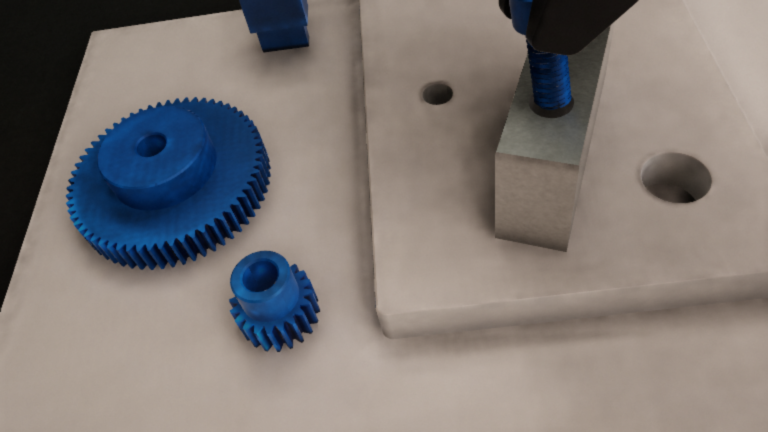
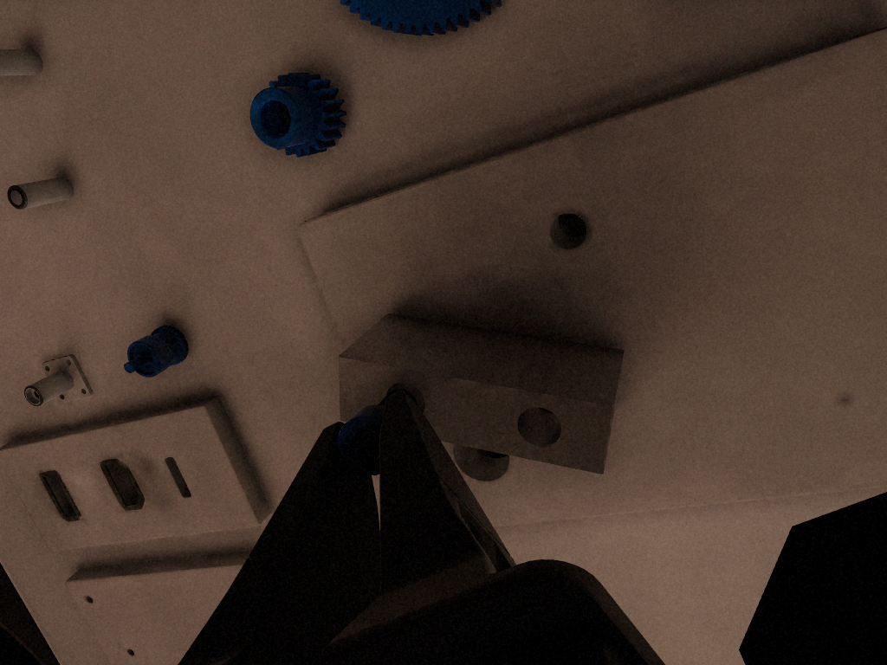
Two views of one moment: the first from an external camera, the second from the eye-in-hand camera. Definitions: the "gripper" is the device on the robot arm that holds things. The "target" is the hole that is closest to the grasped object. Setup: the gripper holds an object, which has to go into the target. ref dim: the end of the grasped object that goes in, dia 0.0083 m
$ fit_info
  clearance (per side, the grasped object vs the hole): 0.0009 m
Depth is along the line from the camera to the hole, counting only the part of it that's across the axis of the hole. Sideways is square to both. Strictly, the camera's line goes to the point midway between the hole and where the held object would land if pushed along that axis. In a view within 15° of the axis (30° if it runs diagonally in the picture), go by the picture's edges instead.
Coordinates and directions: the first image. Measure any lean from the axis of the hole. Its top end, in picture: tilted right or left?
left
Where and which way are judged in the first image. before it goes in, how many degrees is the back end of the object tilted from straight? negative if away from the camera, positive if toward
-7°
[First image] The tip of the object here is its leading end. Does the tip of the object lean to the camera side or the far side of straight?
It leans to the camera side, by 7°.
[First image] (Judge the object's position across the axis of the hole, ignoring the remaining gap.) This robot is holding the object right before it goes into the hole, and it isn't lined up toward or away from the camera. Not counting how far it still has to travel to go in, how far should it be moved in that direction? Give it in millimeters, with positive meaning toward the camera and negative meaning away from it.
-1 mm
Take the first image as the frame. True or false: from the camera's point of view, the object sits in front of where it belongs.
True
